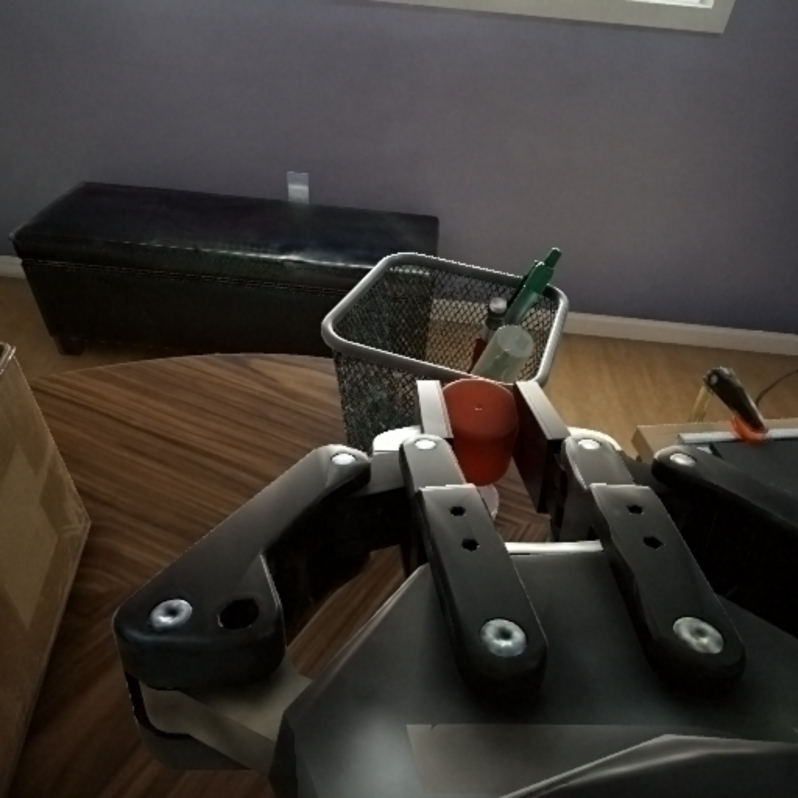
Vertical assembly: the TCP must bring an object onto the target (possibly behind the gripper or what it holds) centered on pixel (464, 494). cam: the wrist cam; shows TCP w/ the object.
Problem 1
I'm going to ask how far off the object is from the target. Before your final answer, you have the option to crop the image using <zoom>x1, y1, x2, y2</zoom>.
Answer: <zoom>400, 380, 580, 560</zoom>
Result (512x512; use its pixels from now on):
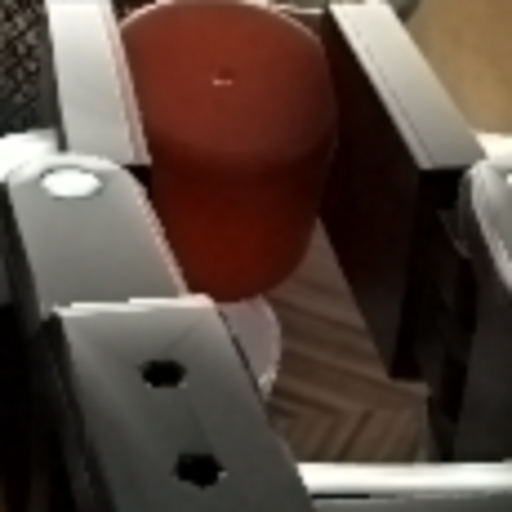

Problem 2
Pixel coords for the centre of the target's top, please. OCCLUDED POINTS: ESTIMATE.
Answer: (183, 327)

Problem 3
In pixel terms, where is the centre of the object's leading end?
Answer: (194, 209)

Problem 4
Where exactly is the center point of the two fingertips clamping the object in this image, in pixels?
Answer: (209, 87)

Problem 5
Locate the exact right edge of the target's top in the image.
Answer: (281, 352)

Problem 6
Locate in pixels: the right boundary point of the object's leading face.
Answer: (312, 237)

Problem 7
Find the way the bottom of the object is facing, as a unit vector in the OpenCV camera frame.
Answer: [-0.04, 0.70, 0.71]

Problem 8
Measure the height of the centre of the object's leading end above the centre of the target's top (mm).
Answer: 19 mm

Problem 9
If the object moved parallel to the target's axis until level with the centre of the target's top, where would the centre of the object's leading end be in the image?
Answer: (168, 324)

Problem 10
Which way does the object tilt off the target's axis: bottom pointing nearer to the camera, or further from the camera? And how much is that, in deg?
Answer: further, 6.1°

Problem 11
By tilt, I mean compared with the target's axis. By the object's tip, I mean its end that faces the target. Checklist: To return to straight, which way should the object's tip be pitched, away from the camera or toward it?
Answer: The tip should be pitched 6.1° toward the camera.
